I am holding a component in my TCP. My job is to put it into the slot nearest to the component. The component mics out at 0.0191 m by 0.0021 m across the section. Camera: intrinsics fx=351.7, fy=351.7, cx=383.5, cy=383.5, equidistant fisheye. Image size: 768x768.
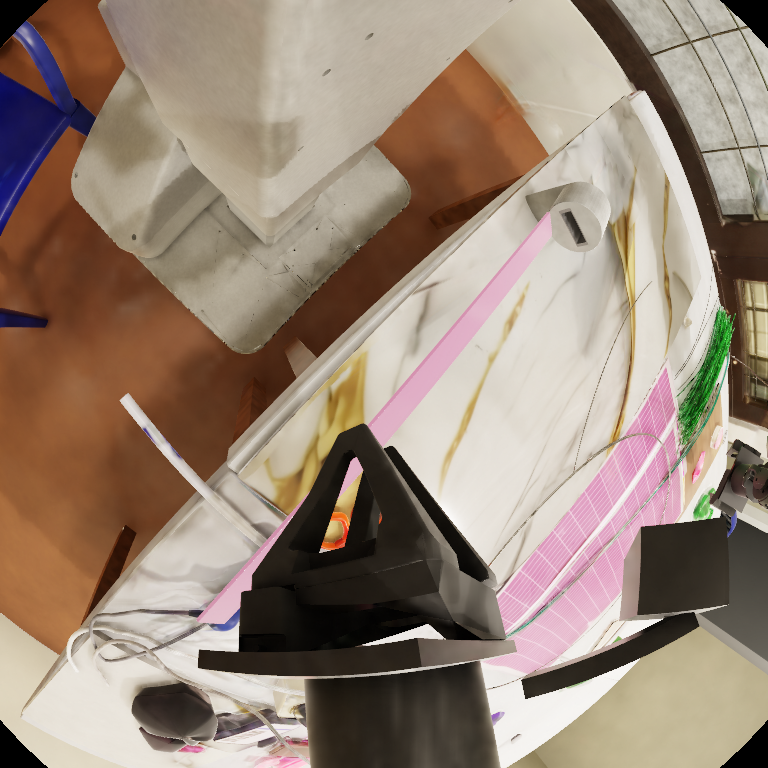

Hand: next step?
Tilt the component's back end 4° to the right and 4° toward the viewer, pivoting on its leading end. Roll it 26° anticlockwise, as seen from its back end. Shift the component 15.6 mm to the right and 4.1 mm toward the viewer. Then push it straight in.
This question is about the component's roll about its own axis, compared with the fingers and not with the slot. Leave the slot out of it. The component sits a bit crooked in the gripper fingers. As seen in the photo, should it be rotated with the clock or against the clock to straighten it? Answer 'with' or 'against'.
against
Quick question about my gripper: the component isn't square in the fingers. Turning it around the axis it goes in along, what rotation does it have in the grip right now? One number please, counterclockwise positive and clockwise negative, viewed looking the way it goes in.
-11°
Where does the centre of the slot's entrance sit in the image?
(573, 227)
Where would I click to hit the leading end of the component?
(550, 223)
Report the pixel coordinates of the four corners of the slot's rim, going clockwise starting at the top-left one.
(560, 213), (570, 210), (586, 242), (576, 244)
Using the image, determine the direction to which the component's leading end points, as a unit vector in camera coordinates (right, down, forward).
[0.64, -0.73, 0.23]
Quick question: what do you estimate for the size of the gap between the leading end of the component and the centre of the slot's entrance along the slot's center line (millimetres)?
5.2 mm
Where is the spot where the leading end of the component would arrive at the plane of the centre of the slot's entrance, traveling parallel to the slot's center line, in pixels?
(552, 220)
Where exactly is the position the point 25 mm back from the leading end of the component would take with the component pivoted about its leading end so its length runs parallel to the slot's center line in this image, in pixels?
(538, 242)
